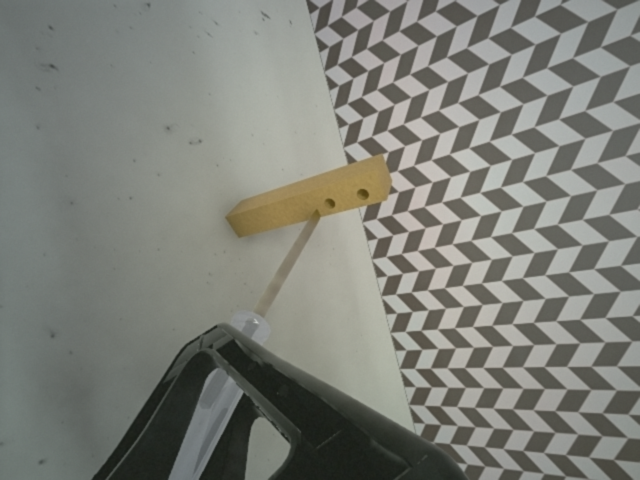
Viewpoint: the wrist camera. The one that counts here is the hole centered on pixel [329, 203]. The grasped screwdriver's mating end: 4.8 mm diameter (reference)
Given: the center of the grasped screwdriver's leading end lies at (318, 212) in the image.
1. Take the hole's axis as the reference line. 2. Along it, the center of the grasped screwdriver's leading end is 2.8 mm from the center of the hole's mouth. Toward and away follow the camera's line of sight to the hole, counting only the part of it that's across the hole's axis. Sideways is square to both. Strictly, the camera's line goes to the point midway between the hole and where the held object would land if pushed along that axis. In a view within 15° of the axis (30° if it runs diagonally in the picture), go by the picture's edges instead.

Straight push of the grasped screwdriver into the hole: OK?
No. Shift the grasped screwdriver 2.6 mm to the right and 6.1 mm toward the viewer. Then guide it straight in.
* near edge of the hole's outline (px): (332, 199)
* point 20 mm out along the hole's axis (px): (317, 225)
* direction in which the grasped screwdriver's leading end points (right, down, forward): [0.31, -0.59, 0.75]
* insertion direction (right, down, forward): [0.30, -0.59, 0.75]
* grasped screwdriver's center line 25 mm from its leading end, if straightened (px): (301, 241)
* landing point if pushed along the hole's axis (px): (320, 209)
